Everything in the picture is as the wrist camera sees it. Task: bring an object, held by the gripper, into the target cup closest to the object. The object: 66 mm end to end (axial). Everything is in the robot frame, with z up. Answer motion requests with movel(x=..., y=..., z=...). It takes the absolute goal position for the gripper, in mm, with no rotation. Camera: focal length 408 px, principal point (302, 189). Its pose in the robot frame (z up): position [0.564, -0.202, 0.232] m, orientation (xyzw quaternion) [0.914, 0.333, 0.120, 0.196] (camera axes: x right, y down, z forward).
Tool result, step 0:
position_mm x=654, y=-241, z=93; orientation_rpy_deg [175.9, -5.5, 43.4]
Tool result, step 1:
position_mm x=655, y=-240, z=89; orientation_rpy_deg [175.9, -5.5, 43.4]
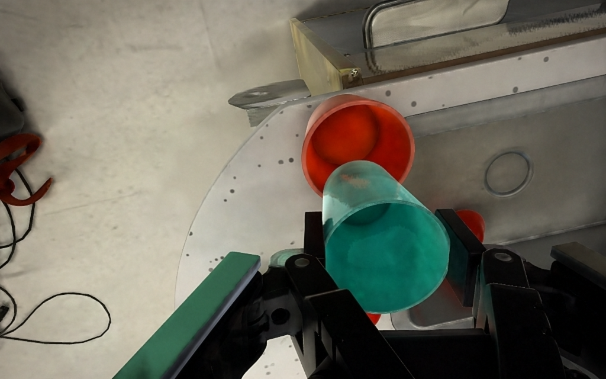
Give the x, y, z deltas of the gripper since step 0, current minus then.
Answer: x=1, y=1, z=-4
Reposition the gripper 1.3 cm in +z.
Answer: movel(x=655, y=-240, z=102)
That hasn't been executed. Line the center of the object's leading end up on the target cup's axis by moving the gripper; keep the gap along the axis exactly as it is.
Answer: movel(x=643, y=-226, z=89)
